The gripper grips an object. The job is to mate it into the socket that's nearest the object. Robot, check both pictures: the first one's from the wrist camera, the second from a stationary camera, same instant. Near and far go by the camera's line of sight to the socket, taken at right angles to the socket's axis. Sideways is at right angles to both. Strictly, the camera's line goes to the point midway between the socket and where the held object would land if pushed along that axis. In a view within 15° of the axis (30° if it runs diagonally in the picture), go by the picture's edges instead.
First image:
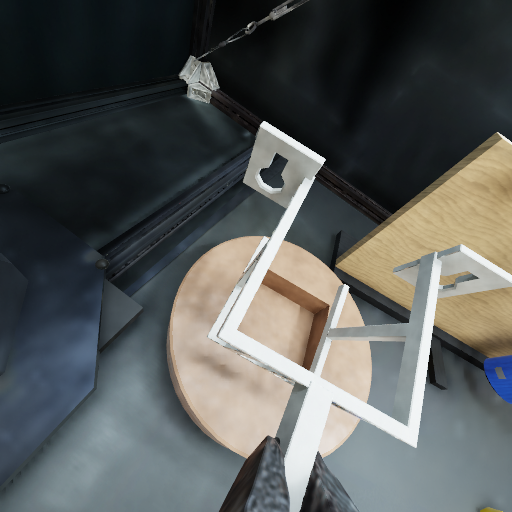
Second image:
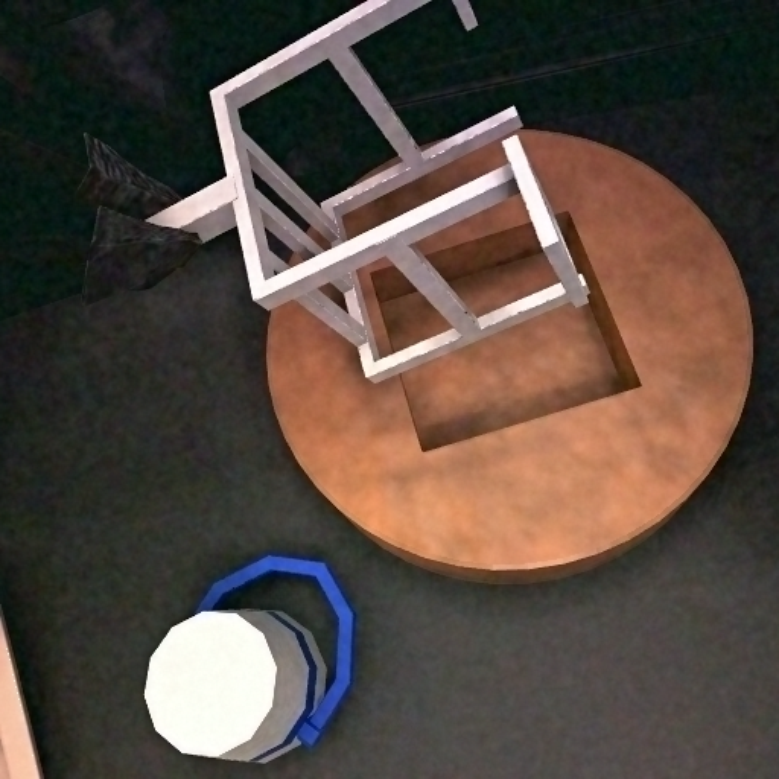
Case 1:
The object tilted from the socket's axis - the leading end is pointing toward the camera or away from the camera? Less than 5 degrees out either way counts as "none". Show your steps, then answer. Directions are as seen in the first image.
Leading end at (282, 310)
50 mm back along its center line: (322, 297)
If it were straight, that would be at (330, 274)
The difference has a component of 17.5 px toward the camera
At about 1.55 px/mm, that's 17.5 / 1.55 = 11.3 mm
Its back end leans asin(11.3 / 50) = 13° that way, so its leading end points away from the camera
Answer: away

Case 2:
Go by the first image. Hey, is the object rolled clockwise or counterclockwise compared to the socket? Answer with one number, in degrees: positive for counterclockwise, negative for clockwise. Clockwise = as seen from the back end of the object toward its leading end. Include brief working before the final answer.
Across its leading end, its midline runs from (257, 366) to (302, 264)
Matched to the socket, that would run from (258, 366) to (302, 264)
So it's rolled about 0°
Answer: 0

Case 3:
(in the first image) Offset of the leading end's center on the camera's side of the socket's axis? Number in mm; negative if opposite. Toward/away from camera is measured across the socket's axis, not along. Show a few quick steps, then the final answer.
The first image: leading end at (282, 310), socket at (283, 322)
The second image: leading end at (447, 249), socket at (498, 326)
Let g be the gap along the axis, d the offset away from the first image's camera, and s the offset downward in the first image
s ≈ -7.5 mm
In the first image it looks 3.4 mm out along the axis: 0.54 g + 0.84 d + 0.03 s = 3.4
In the second image it looks -14.4 mm across the axis (right is positive): 0.95 d - 0.31 s = -14.4
Solving: g = 34.1 mm, d = -17.6 mm
Answer: 17.6
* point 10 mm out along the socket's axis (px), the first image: (289, 318)
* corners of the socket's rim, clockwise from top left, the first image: (260, 264), (329, 305), (313, 396), (221, 346)
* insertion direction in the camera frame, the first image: [-0.36, 0.52, 0.78]
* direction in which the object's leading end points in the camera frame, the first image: [-0.25, 0.33, 0.91]
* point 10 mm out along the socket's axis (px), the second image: (497, 314)
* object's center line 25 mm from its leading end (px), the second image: (419, 213)
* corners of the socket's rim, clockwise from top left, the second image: (369, 272), (568, 210), (642, 386), (422, 453)
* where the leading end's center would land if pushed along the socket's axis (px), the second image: (455, 297)
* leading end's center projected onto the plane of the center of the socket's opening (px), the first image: (262, 325)

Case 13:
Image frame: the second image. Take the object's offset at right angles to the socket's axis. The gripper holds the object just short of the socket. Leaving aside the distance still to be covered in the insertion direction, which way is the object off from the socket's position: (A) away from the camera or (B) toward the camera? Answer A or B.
A

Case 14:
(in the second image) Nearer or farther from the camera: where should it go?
nearer

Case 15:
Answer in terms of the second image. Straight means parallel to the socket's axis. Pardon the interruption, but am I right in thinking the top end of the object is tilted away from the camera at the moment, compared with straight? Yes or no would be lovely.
No
